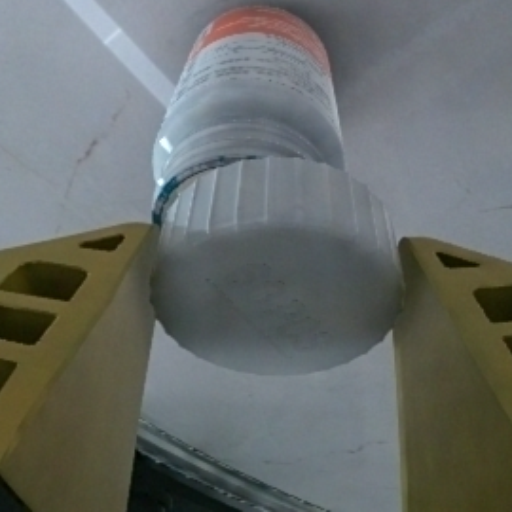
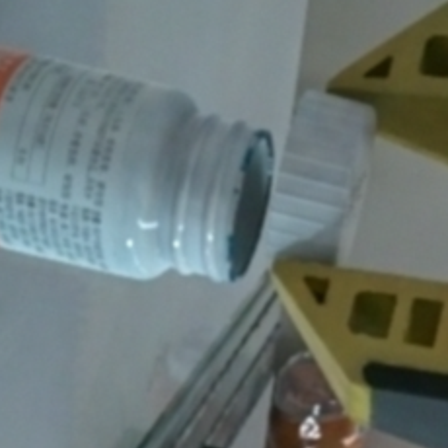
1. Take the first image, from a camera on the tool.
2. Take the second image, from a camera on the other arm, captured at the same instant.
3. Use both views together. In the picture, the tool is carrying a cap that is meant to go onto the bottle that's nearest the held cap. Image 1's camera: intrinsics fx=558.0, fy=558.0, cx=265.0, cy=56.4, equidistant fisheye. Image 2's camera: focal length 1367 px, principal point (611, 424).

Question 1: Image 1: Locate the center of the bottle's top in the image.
(241, 233)
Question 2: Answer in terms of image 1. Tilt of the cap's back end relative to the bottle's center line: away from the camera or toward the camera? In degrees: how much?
2° away
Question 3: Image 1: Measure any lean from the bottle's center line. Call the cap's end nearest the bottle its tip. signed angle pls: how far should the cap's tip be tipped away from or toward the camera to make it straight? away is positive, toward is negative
+2°
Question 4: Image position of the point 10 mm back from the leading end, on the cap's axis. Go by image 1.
(277, 289)
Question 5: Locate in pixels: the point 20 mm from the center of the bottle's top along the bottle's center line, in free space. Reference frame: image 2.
(340, 227)
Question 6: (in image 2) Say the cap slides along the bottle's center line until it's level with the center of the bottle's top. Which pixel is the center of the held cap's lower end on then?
(260, 174)
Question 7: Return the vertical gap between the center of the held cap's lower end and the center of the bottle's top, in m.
0.0069
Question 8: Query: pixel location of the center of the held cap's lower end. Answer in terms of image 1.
(278, 248)
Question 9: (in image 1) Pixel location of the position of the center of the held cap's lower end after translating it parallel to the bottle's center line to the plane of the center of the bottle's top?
(278, 224)
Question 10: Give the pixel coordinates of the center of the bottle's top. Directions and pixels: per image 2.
(253, 206)
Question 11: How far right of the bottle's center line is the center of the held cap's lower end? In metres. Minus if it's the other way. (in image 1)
0.0069
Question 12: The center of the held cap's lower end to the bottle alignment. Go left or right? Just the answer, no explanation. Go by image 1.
left
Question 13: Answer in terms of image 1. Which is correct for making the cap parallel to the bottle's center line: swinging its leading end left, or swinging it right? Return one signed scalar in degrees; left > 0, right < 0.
-1
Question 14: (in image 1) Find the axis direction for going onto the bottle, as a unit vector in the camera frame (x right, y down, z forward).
[0.04, -0.39, 0.92]
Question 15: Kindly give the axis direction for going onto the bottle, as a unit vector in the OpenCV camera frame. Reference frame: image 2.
[-0.97, -0.22, -0.08]
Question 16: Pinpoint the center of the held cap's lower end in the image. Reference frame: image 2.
(289, 181)
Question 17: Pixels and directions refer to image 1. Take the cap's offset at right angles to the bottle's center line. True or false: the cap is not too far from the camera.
True
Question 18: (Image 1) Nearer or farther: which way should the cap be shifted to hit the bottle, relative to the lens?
Farther
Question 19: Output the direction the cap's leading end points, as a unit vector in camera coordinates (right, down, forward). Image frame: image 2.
[-0.97, -0.23, -0.13]
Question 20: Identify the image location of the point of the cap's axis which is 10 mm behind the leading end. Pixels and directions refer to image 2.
(333, 192)
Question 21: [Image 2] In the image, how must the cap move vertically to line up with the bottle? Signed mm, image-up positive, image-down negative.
-7.5 mm
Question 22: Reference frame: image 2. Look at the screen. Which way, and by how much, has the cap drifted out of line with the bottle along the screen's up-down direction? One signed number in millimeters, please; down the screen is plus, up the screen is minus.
-7.5 mm
